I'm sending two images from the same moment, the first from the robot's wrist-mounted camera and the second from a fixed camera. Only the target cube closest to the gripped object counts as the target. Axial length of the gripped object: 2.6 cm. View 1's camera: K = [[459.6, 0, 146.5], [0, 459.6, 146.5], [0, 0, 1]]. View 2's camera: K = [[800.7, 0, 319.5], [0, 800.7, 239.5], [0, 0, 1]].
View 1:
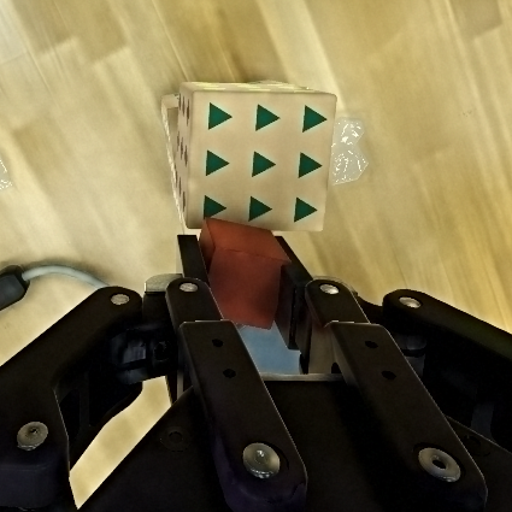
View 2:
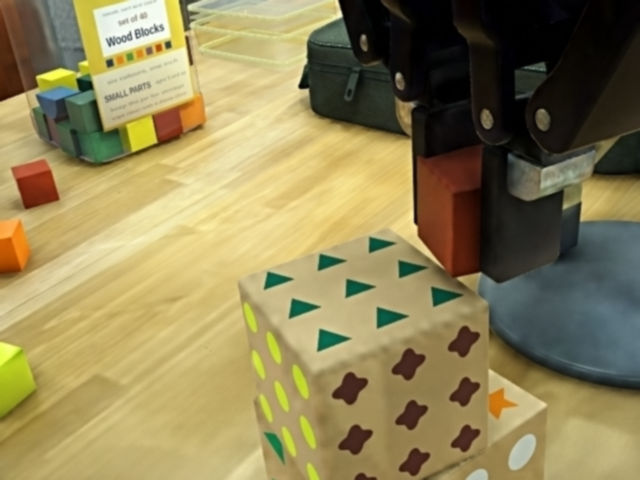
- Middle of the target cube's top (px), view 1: (260, 164)
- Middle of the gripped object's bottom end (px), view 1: (229, 253)
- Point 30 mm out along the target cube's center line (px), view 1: (286, 187)
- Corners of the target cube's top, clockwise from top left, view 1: (193, 91), (339, 95), (323, 232), (186, 230)
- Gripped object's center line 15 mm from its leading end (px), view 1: (237, 273)
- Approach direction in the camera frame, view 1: [-0.02, -0.20, 0.98]
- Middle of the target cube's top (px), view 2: (356, 287)
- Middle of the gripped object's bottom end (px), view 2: (474, 248)
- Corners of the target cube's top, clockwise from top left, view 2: (235, 276), (388, 224), (490, 300), (313, 370)
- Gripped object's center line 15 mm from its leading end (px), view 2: (476, 201)
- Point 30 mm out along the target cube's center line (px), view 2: (347, 192)
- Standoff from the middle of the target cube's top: 6.8 mm
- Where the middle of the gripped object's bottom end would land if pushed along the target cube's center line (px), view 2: (474, 269)
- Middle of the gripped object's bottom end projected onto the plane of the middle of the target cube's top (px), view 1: (225, 245)

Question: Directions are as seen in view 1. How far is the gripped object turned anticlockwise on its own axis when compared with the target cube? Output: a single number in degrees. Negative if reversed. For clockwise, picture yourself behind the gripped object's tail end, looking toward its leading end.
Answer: -11

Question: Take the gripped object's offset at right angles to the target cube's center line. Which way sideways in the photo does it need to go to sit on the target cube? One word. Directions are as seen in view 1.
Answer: right

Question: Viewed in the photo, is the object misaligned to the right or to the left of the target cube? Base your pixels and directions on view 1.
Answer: Left

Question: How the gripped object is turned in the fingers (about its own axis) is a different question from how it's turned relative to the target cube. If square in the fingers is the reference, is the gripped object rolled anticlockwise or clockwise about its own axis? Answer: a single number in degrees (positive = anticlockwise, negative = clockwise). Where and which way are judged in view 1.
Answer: -12

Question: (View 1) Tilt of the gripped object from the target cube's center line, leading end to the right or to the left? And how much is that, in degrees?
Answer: 1 deg right

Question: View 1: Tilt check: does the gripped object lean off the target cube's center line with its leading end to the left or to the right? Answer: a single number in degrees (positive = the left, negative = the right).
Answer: -1

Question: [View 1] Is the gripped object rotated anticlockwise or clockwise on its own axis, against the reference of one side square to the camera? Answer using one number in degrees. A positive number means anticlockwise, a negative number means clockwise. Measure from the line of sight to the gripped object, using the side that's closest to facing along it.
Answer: -35

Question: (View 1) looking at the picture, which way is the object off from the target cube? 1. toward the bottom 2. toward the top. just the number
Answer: 1

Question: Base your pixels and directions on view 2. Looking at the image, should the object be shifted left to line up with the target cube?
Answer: Yes

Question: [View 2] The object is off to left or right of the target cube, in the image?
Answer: Right
